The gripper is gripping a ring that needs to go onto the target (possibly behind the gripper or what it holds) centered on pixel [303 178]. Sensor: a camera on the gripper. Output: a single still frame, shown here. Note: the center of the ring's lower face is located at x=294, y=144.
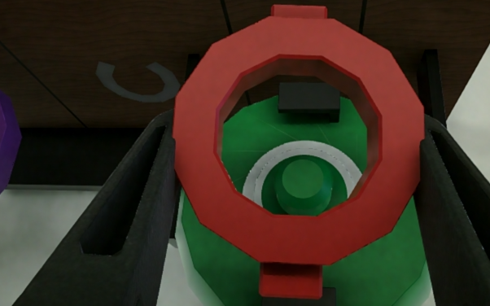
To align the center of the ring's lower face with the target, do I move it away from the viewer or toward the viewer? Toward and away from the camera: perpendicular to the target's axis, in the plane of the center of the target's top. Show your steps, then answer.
Lower end at x=294, y=144, target at x=303, y=178
Gap along the axis ≈ 31.4 mm
Pushed straight on, it lands at x=298, y=182
Its miss has a component of 4.2 px toward the viewer
Scale that way ≈ 2.79 px/mm
Offset = 4.2 / 2.79 = 1.5 mm
Answer: Away
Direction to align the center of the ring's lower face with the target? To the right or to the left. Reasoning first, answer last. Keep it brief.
Lower end at x=294, y=144, target at x=303, y=178
Gap along the axis ≈ 31.4 mm
Pushed straight on, it lands at x=298, y=182
Its miss has a component of 5.2 px to the left
Scale that way ≈ 2.97 px/mm
Offset = 5.2 / 2.97 = 1.8 mm
Answer: Right
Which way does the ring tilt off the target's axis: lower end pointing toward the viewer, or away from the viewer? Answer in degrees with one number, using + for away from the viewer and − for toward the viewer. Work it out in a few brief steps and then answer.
Lower end at x=294, y=144
10 mm back along its center line: x=296, y=137
If it were straight, that would be at x=292, y=128
The difference has a component of 8.4 px toward the viewer
At about 3.53 px/mm, that's 8.4 / 3.53 = 2.4 mm
Its tail end leans asin(2.4 / 10) = 14° that way, so its lower end points away from the viewer
Answer: 14
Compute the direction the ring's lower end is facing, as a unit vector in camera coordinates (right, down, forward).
[0.01, 0.19, 0.98]
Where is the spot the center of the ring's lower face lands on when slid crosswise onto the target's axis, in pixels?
x=300, y=139
